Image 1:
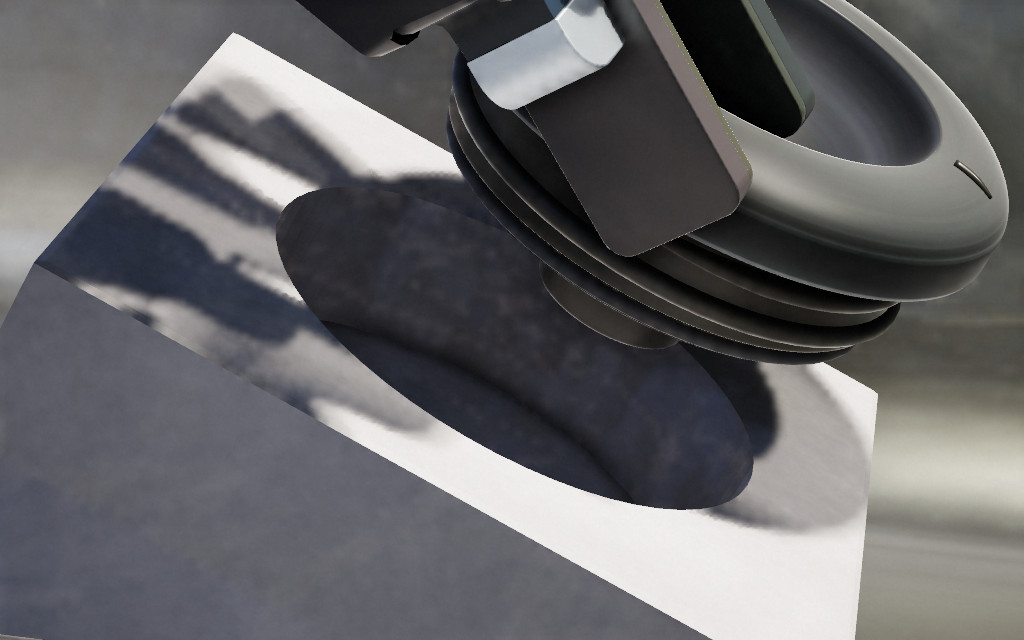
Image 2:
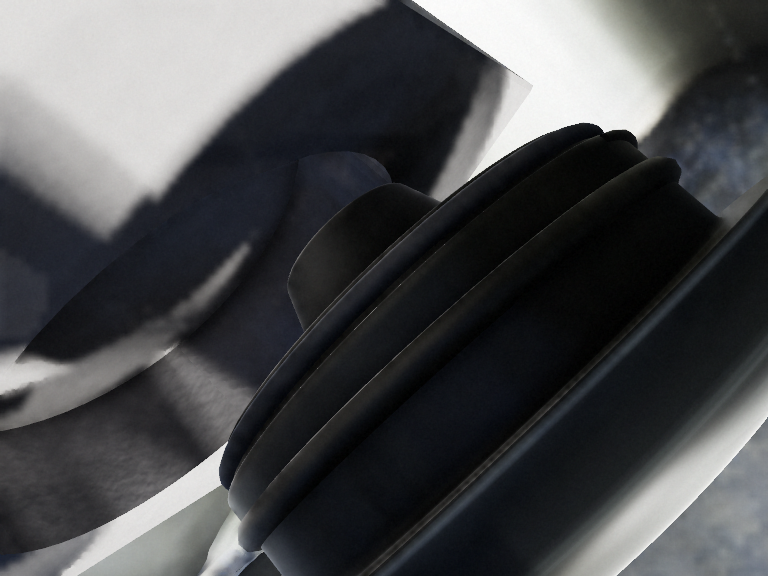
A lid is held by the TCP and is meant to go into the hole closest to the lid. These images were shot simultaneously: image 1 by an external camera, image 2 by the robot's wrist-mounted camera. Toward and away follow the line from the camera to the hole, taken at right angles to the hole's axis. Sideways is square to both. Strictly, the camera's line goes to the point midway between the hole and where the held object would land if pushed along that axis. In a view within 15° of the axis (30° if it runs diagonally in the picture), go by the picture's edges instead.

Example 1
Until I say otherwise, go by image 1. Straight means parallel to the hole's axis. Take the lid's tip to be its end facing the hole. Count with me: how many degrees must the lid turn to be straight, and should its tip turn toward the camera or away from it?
5 degrees, toward the camera.
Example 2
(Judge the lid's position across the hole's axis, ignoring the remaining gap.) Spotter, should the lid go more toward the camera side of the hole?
Yes
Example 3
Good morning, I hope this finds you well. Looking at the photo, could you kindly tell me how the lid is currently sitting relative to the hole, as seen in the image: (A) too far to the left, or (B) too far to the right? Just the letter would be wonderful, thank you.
B
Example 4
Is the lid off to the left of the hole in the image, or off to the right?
It's off to the right.
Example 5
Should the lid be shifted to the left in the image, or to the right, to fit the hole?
It should be shifted to the left.
